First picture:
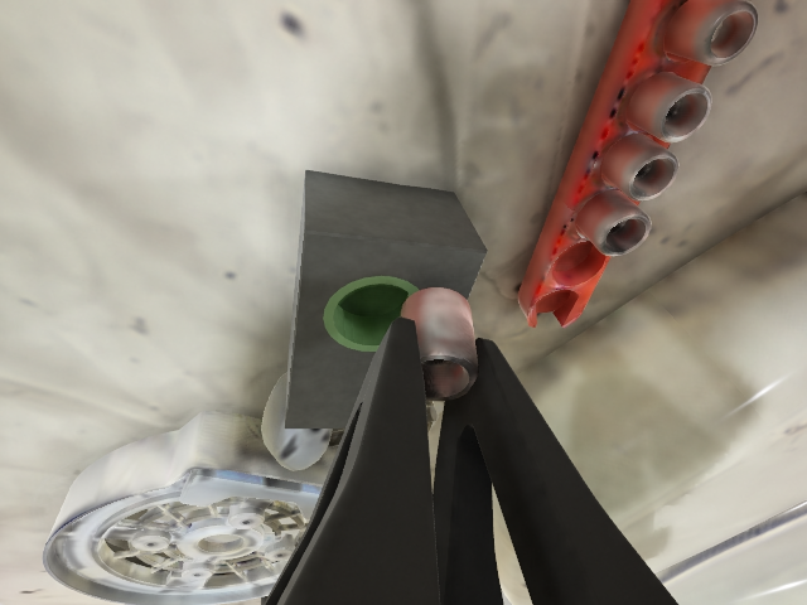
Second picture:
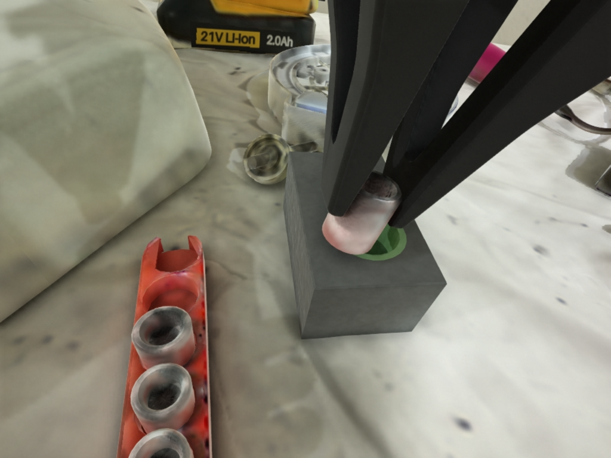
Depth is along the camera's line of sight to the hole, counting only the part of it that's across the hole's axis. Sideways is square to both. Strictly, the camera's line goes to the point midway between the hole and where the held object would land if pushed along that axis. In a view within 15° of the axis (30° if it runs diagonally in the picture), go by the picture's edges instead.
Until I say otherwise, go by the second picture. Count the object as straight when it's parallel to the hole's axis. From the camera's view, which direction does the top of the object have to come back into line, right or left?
Left
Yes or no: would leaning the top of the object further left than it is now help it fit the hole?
yes
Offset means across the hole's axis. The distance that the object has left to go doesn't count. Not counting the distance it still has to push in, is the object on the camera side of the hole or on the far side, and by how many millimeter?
On the camera side, 11.2 mm.
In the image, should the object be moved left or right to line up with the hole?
Right
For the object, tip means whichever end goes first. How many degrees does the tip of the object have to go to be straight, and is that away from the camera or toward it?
7°, away from the camera
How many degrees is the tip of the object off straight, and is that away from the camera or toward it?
7°, toward the camera
